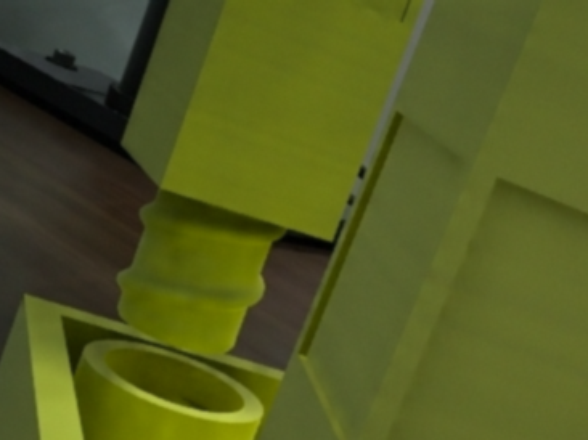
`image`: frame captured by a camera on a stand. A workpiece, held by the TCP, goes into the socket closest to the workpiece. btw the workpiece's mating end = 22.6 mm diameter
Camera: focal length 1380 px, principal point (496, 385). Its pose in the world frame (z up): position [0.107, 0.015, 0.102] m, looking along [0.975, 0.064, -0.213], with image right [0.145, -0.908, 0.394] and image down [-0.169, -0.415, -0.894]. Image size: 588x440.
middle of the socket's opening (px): (175, 380)
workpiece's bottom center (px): (175, 329)
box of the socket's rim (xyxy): [104, 348, 244, 413]
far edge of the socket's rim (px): (182, 361)
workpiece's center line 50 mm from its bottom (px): (275, 51)
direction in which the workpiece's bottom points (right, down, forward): [-0.38, 0.90, 0.21]
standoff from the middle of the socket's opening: 8 mm
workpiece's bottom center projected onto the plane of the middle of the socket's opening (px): (159, 371)
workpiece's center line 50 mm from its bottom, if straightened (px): (280, 53)
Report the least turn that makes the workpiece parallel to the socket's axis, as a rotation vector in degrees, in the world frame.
[1, 0, 0]
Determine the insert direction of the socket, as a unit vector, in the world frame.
[0.00, 0.00, -1.00]
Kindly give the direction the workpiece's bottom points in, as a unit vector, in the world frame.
[0.00, -0.02, -1.00]
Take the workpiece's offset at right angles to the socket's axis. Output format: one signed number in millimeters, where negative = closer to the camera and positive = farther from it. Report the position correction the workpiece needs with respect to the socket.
-2
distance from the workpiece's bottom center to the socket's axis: 4 mm
